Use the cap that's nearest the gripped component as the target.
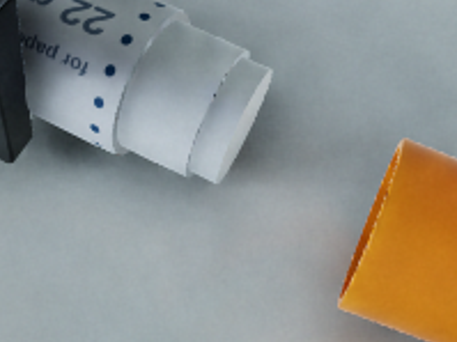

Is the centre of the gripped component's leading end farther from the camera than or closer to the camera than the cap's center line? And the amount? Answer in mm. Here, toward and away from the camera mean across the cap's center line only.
Can't tell exactly from this view: somewhere between 1.0 mm closer and 20.0 mm farther. I'd look again from closer, or from another side.

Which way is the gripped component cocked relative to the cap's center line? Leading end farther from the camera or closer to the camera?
Farther

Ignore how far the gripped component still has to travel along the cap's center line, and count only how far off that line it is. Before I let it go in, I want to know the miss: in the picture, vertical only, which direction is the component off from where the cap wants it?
Up

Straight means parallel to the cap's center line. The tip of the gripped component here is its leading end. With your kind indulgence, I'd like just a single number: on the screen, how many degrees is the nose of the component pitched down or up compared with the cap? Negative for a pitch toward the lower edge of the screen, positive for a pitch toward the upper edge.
-5°

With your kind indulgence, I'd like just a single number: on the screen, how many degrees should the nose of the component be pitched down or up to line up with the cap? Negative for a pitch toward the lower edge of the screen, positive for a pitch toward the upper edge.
+5°
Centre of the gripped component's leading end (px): (244, 126)
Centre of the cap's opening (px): (370, 222)
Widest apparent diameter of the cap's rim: 164 px
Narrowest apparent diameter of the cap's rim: 9 px
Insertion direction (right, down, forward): [0.93, 0.36, -0.07]
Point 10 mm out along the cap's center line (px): (308, 198)
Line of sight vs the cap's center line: 87°
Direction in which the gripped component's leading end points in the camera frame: [0.90, 0.43, 0.05]
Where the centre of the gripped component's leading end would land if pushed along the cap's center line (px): (384, 179)
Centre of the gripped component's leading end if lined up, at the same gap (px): (218, 163)
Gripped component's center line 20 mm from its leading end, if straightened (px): (141, 89)
